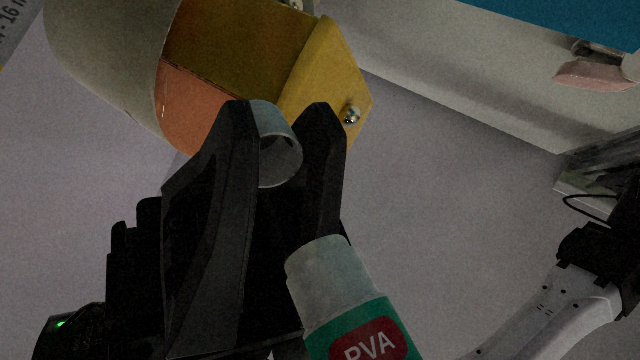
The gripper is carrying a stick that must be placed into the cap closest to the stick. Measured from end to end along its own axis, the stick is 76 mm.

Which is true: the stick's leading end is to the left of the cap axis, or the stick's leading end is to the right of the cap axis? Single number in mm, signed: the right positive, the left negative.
0.3
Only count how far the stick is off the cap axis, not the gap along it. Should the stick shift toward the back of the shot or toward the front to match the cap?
Toward the front
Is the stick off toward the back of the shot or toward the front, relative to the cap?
Toward the back
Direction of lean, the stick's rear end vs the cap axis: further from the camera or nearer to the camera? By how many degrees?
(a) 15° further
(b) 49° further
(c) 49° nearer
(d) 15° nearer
a
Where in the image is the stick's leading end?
(314, 251)
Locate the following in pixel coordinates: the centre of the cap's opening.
(270, 161)
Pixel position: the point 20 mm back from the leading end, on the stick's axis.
(355, 337)
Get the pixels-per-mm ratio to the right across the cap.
3.5
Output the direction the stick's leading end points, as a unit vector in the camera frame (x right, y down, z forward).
[-0.42, -0.76, 0.49]
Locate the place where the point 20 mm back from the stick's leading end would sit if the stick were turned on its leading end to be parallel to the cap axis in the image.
(352, 332)
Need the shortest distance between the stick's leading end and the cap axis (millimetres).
5.1 mm
